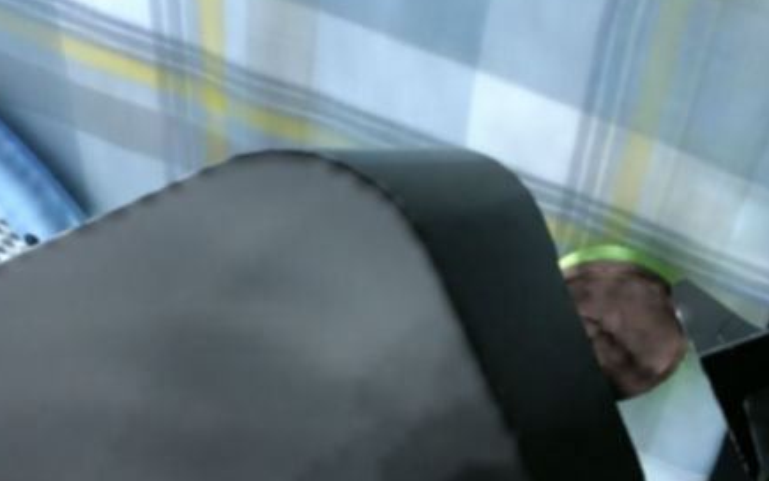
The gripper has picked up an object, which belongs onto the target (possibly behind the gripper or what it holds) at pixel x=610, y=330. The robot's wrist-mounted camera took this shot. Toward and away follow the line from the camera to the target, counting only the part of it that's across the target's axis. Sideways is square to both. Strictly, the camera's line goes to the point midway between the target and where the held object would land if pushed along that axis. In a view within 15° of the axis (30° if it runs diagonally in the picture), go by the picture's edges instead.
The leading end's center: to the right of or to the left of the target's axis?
Left
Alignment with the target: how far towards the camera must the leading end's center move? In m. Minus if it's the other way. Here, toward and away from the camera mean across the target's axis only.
-0.004
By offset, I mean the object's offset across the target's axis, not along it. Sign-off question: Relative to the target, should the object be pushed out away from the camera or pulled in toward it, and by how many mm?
Out away from the camera, 4 mm
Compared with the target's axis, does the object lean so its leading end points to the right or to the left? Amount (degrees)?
Left, 11 degrees
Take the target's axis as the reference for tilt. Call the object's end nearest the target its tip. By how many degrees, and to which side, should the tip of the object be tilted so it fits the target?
11° to the right
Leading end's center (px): (603, 328)
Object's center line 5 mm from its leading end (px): (603, 338)
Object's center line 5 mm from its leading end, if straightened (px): (599, 338)
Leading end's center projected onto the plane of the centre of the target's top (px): (608, 316)
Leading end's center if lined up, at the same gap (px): (605, 341)
